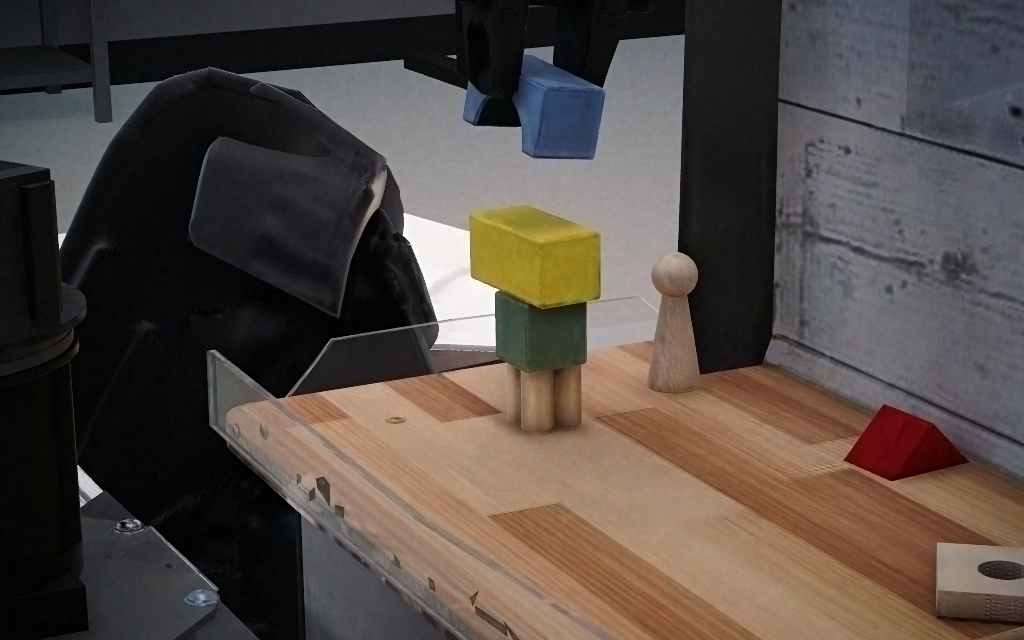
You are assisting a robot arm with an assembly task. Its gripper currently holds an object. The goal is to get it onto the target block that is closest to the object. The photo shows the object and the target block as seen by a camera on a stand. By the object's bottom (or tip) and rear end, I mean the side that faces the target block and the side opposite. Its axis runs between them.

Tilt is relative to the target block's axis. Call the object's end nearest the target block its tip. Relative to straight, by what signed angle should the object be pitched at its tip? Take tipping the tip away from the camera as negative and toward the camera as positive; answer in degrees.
+2°
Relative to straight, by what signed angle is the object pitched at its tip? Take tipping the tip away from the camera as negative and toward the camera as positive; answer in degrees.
-2°
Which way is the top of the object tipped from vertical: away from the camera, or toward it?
toward
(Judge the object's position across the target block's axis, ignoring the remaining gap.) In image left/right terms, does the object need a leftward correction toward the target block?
No
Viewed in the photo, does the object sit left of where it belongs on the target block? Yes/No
Yes
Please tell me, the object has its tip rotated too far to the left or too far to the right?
Too far to the left.
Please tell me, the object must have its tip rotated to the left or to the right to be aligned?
To the right.
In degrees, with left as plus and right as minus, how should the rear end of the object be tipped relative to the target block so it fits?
+10°
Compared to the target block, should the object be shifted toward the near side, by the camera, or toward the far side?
Toward the near side, 7.3 mm.
